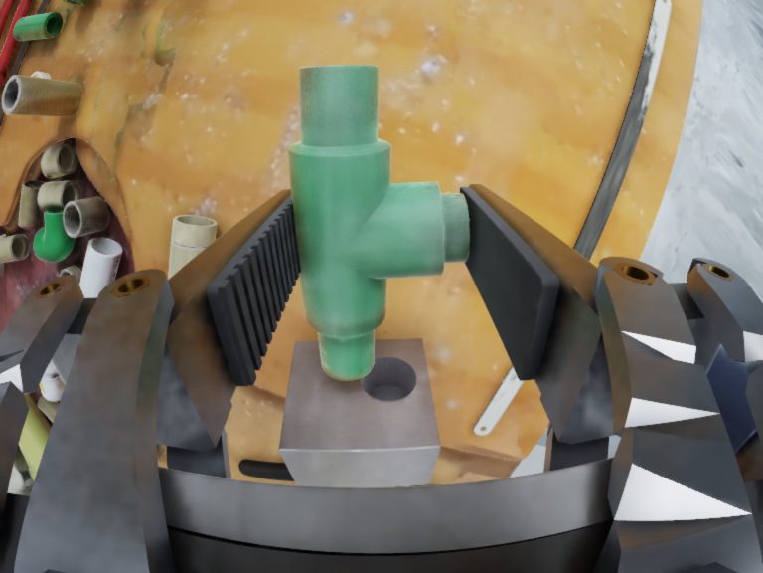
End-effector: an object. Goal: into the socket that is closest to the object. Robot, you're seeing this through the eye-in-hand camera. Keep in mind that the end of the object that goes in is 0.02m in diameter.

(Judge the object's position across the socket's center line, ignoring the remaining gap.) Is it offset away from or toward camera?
Toward

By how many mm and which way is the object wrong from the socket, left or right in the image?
15.9 mm left

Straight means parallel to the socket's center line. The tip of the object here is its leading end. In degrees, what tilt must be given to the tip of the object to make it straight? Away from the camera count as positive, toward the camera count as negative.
+4°

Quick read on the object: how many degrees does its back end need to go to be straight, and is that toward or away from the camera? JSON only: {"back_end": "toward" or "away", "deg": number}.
{"back_end": "toward", "deg": 4}

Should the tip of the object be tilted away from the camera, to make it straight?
Yes
